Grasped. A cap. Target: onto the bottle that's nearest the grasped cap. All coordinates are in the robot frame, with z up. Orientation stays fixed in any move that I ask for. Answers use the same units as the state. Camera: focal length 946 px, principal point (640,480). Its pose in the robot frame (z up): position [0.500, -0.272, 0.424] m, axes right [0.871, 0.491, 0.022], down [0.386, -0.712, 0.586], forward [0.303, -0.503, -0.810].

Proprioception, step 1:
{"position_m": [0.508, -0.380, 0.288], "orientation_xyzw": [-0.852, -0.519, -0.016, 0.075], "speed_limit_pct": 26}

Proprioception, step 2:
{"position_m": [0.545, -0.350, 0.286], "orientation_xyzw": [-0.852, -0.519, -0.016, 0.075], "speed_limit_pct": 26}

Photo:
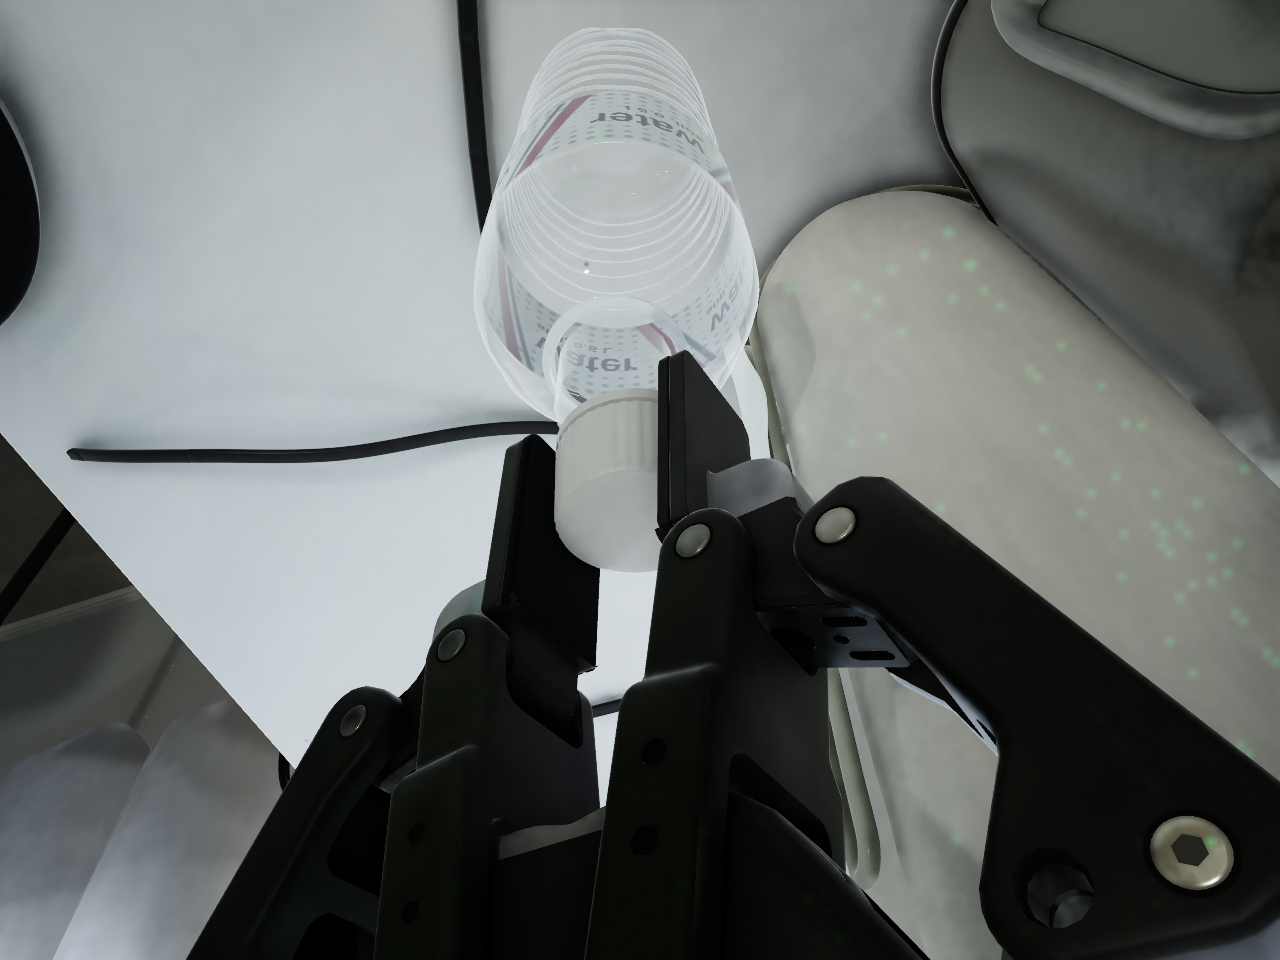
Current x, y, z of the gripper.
[0.545, -0.350, 0.286]
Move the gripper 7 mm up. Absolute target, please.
[0.545, -0.350, 0.293]
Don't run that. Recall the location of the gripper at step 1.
[0.508, -0.380, 0.288]
